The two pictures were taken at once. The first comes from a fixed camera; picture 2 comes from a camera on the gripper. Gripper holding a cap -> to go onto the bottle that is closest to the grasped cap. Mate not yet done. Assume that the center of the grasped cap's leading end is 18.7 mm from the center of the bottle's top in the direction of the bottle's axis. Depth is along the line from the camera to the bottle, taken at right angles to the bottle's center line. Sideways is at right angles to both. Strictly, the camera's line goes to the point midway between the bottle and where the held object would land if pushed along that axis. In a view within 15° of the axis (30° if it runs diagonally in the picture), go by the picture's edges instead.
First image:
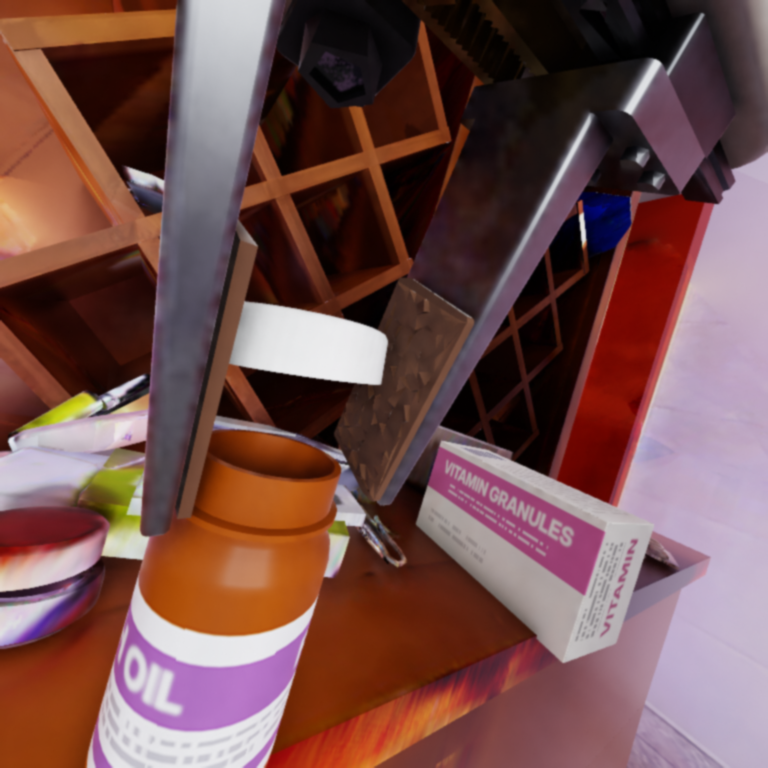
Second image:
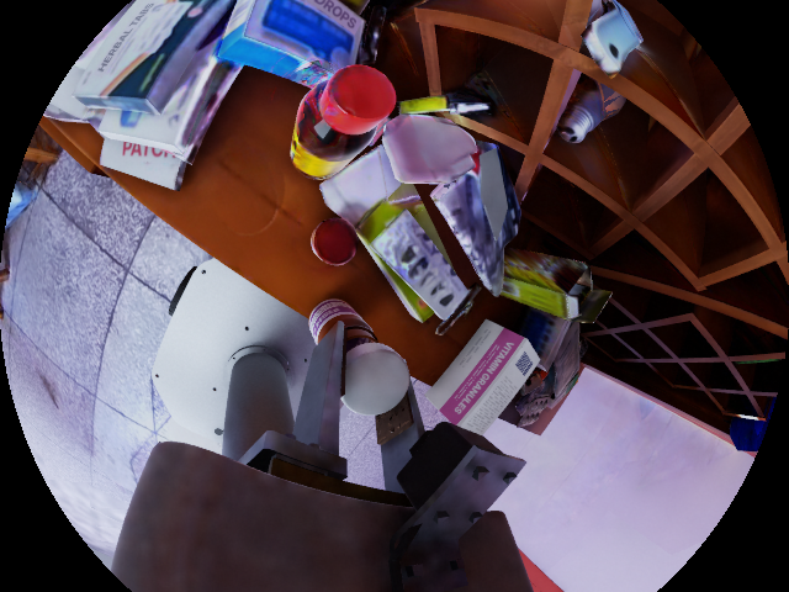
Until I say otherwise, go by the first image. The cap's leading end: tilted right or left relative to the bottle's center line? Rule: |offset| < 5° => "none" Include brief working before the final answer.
Leading end at [298, 370]
10 mm back along its center line: [305, 325]
If it were straight, that would be at [311, 326]
The difference has a component of 6.2 px left
At about 4.74 px/mm, that's 6.2 / 4.74 = 1.3 mm
Its rear end leans asin(1.3 / 10) = 7° that way, so its leading end points right
Final answer: right

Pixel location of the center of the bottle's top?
[273, 452]

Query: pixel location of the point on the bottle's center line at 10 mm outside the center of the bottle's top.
[286, 408]

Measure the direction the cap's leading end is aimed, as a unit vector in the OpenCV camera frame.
[-0.16, 0.99, 0.04]

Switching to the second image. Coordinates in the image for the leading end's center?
[369, 375]

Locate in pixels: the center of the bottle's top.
[357, 359]

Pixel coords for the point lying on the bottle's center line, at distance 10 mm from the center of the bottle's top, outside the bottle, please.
[363, 368]

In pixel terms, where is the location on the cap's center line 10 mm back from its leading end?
[375, 384]

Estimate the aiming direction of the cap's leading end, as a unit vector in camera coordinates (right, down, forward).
[-0.38, -0.15, 0.91]

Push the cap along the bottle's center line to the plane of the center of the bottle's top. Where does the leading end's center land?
[358, 359]

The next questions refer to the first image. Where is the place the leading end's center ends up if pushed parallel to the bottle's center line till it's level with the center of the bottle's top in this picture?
[274, 452]
